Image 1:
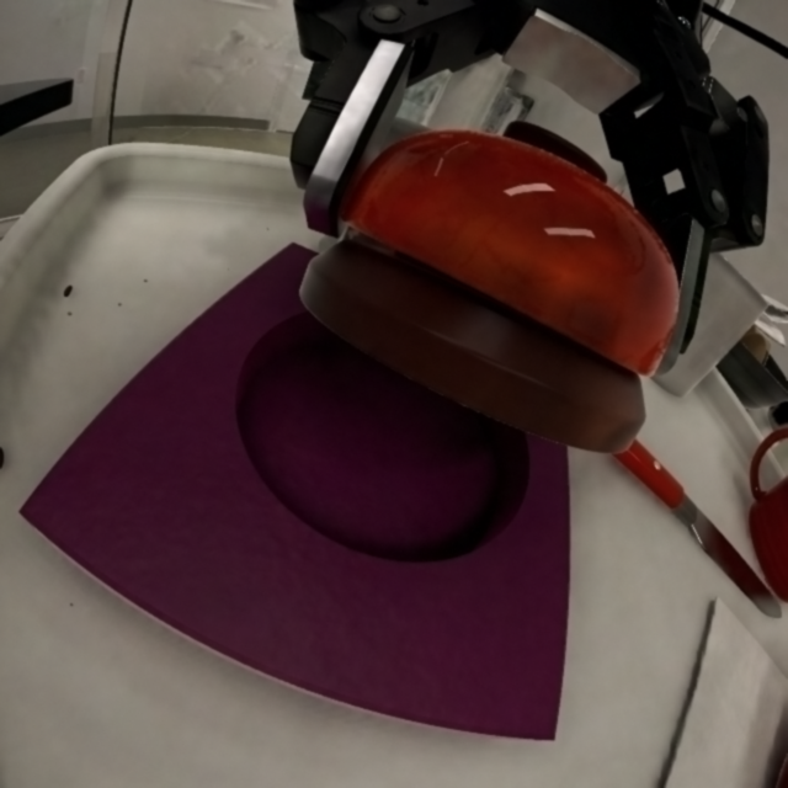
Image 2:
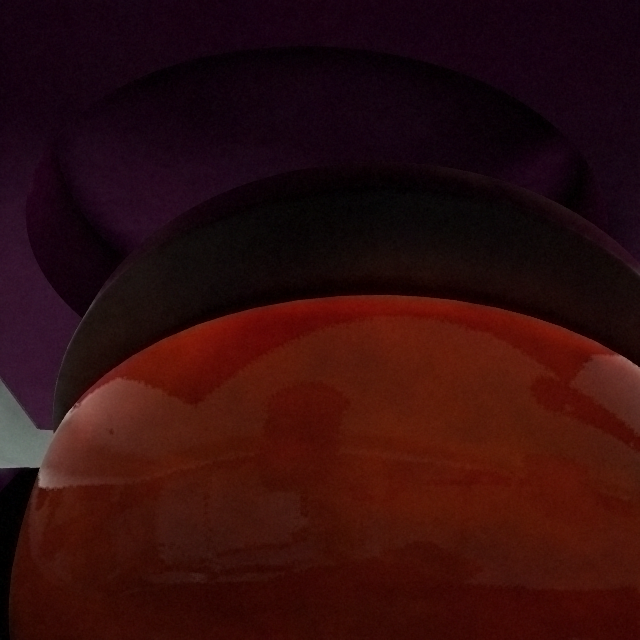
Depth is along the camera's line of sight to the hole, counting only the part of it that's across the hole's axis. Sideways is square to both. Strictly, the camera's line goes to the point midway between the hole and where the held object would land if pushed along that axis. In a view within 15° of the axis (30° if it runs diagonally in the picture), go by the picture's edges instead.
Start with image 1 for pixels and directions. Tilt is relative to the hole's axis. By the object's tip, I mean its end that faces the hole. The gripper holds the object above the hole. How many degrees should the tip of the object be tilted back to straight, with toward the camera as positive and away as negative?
-23°
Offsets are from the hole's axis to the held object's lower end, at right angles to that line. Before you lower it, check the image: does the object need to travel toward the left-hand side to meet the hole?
Yes
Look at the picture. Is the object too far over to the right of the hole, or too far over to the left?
right
